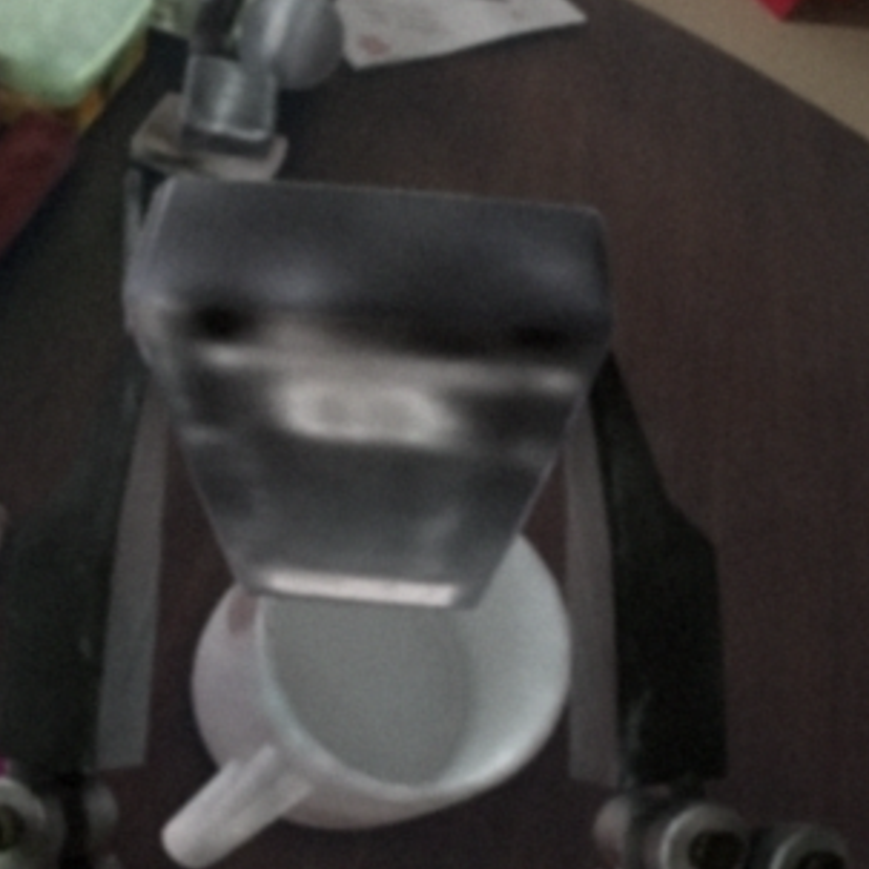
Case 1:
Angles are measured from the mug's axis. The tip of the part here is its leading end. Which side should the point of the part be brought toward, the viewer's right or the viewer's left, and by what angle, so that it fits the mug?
The viewer's left, 16°

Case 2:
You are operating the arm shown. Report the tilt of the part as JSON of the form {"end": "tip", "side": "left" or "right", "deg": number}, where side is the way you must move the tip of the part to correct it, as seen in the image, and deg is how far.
{"end": "tip", "side": "left", "deg": 16}

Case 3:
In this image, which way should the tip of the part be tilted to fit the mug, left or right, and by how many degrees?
Left, 16 degrees

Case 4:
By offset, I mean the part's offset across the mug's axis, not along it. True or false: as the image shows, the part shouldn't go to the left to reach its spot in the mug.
True

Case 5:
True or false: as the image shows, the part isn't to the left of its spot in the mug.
False

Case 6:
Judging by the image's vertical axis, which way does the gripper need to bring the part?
Down

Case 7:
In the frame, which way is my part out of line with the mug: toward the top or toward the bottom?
top

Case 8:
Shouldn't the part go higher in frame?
No
